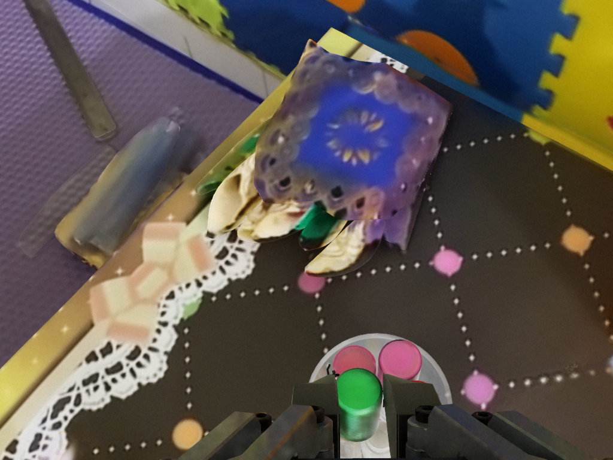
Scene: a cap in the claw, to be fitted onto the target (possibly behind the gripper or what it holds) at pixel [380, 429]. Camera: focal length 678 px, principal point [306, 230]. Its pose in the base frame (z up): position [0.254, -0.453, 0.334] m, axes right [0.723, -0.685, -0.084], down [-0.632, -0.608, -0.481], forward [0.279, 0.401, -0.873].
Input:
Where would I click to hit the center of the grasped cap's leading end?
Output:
[356, 419]

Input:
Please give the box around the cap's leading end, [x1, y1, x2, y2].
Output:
[333, 398, 379, 441]

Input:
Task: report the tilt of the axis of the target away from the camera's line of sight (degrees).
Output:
12.4 degrees

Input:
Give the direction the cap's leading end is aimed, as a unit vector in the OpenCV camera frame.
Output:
[0.03, 0.64, 0.77]

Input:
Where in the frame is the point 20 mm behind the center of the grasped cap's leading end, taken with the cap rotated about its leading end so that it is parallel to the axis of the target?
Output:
[354, 405]

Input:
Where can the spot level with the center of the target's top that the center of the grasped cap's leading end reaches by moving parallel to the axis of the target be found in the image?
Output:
[356, 430]

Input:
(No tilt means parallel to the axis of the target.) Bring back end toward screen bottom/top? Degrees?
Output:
Toward screen bottom, 11.1°

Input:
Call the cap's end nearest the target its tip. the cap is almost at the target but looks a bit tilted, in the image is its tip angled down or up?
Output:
its tip is angled down.

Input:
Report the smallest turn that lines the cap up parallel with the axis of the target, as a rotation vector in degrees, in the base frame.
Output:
[6, -10, 0]

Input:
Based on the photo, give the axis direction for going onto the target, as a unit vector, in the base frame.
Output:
[0.00, 0.00, -1.00]

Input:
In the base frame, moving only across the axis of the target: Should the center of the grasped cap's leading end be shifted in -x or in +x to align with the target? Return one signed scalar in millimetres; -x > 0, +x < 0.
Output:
-6.4

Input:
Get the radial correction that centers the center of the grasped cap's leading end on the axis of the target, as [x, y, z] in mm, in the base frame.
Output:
[6.4, -6.1, 0.0]

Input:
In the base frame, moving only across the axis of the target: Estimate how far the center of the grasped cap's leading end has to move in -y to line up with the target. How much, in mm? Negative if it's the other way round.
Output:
+6.1

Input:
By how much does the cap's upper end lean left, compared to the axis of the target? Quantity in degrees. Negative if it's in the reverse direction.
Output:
-3.2

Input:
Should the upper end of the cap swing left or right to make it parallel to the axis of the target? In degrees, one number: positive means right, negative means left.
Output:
-3.2
